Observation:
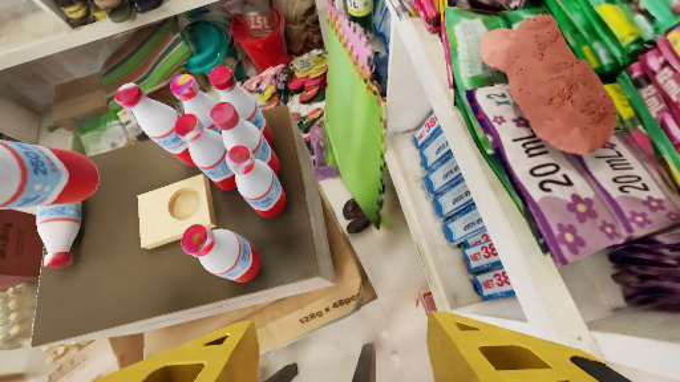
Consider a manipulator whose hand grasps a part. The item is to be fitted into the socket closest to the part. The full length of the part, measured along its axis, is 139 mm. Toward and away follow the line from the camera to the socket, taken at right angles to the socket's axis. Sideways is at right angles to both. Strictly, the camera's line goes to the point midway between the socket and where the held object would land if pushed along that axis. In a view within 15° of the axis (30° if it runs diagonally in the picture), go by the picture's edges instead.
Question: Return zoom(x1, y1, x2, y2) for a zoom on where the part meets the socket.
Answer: zoom(0, 80, 280, 360)
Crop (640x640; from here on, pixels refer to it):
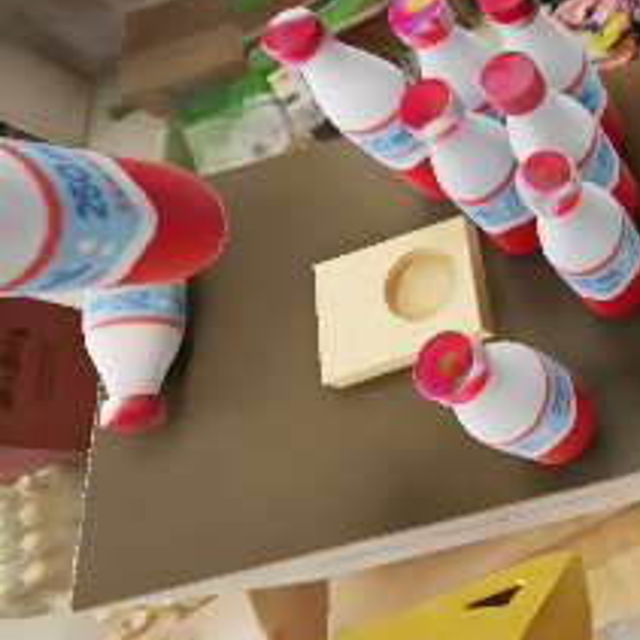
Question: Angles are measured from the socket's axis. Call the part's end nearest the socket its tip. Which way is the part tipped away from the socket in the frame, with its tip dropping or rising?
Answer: rising
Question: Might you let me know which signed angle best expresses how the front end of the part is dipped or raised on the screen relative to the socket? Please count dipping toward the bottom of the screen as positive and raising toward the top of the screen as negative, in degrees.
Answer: -12°
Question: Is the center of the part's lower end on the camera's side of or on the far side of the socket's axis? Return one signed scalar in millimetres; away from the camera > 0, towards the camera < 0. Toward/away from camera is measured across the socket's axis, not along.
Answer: 3.1
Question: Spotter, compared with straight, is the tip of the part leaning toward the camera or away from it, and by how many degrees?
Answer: Away from the camera, 25°
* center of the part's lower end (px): (166, 223)
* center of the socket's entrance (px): (420, 283)
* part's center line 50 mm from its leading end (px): (59, 219)
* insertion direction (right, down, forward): [0.11, 0.34, 0.93]
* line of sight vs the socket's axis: 38°
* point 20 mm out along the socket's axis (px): (399, 272)
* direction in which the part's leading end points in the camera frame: [-0.19, -0.02, 0.98]
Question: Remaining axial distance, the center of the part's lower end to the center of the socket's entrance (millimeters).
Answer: Unclear at this size: probably 129 to 176 mm. A closer look would settle it.
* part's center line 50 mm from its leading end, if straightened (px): (22, 165)
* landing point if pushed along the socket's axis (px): (395, 316)
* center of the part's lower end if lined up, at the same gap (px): (208, 176)
